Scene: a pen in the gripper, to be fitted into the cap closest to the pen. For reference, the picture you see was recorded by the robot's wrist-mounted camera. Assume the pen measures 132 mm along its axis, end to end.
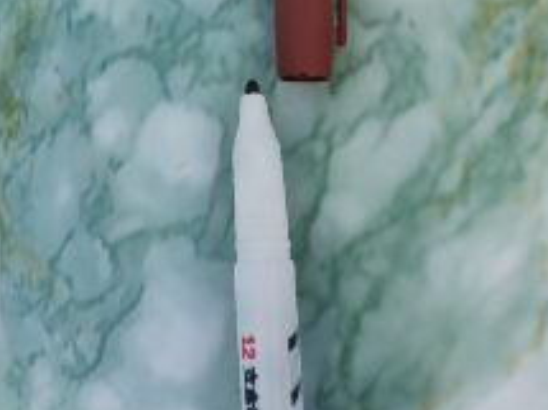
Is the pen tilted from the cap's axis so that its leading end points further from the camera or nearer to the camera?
further

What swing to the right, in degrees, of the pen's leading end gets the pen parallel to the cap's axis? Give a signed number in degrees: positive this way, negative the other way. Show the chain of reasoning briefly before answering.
Leading end at (251, 79)
50 mm back along its center line: (269, 364)
If it were straight, that would be at (252, 351)
The difference has a component of 18.9 px to the right
At about 5.59 px/mm, that's 18.9 / 5.59 = 3.4 mm
Its rear end leans asin(3.4 / 50) = 4° that way, so its leading end points to the left
Answer: 4

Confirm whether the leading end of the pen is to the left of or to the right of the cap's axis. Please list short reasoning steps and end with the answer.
Leading end at (251, 79), cap at (304, 78)
Gap along the axis ≈ 1.1 mm
Pushed straight in, it lands at (251, 73)
Its miss has a component of 53.0 px to the left
Scale that way ≈ 5.54 px/mm
Offset = 53.0 / 5.54 = 9.6 mm
Answer: left

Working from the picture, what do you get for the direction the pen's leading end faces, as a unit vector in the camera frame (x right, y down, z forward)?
[-0.06, -1.00, -0.06]
